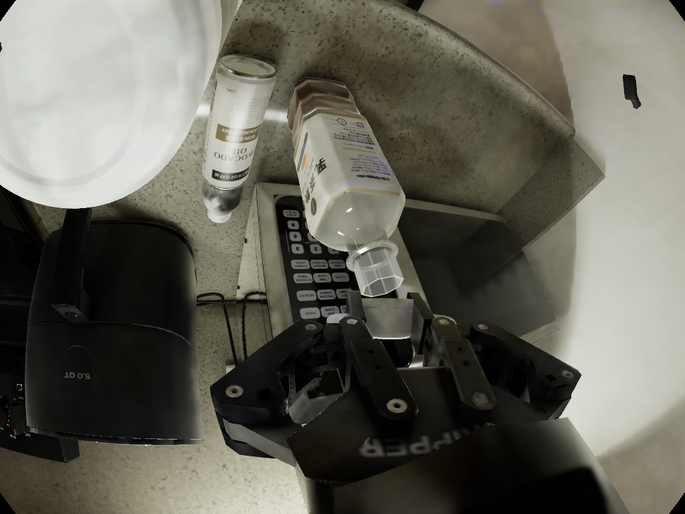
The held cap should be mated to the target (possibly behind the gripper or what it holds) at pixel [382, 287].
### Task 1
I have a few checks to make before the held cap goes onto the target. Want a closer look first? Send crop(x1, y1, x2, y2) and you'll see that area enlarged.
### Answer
crop(330, 250, 440, 360)
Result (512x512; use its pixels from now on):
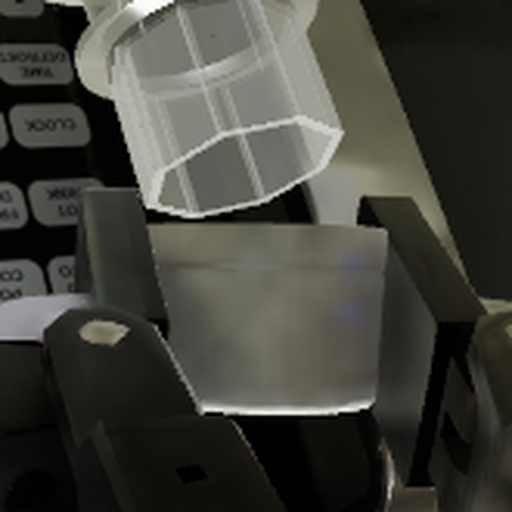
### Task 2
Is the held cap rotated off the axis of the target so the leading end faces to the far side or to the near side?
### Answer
near side
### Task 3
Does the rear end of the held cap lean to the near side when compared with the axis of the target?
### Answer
no
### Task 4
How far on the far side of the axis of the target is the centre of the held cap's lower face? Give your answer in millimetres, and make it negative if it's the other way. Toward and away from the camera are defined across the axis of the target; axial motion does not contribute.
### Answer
0.4
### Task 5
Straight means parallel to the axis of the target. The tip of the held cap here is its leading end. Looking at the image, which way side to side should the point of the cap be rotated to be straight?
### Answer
Left
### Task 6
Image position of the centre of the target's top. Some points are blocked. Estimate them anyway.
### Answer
(244, 171)
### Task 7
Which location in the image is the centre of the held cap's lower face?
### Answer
(259, 228)
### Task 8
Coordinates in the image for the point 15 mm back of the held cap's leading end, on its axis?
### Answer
(256, 350)
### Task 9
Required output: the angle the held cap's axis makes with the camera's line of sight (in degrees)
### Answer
88
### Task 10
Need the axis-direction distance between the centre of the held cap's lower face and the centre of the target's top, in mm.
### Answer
7.6
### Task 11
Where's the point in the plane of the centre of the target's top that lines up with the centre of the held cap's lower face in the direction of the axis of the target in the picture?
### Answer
(241, 173)
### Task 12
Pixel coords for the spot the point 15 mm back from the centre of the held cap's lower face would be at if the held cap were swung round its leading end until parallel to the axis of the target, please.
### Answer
(296, 341)
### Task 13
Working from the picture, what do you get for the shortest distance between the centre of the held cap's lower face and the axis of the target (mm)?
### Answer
0.5
